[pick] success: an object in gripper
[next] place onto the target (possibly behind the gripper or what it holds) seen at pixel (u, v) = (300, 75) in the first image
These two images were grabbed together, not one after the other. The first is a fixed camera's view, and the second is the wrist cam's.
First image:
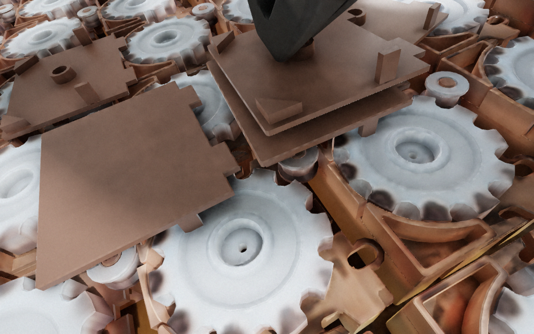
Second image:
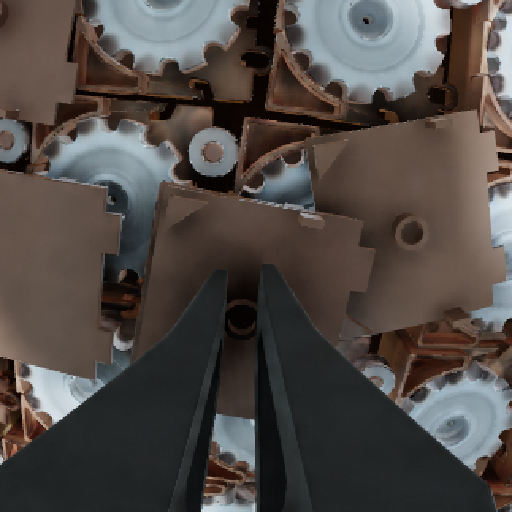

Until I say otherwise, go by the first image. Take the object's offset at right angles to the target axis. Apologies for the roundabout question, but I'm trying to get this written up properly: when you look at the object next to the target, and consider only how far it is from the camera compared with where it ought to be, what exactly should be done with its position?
Move it closer to the camera

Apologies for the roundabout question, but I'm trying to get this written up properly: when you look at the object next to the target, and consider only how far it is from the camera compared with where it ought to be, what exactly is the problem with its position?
It's too far from the camera

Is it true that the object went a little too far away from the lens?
Yes

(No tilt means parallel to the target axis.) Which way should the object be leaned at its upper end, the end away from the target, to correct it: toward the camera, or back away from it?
Toward the camera

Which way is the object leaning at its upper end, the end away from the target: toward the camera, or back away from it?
Back away from it

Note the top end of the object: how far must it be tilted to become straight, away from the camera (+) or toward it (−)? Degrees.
-4°

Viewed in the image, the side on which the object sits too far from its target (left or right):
Right

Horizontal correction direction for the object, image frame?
left

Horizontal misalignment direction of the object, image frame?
right
